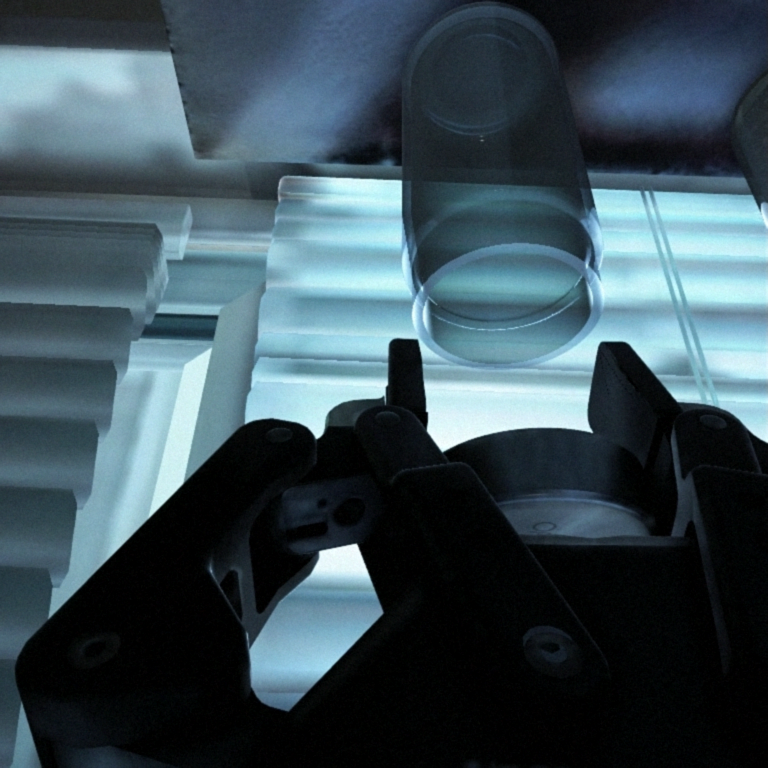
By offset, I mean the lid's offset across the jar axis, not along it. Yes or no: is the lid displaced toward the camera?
No
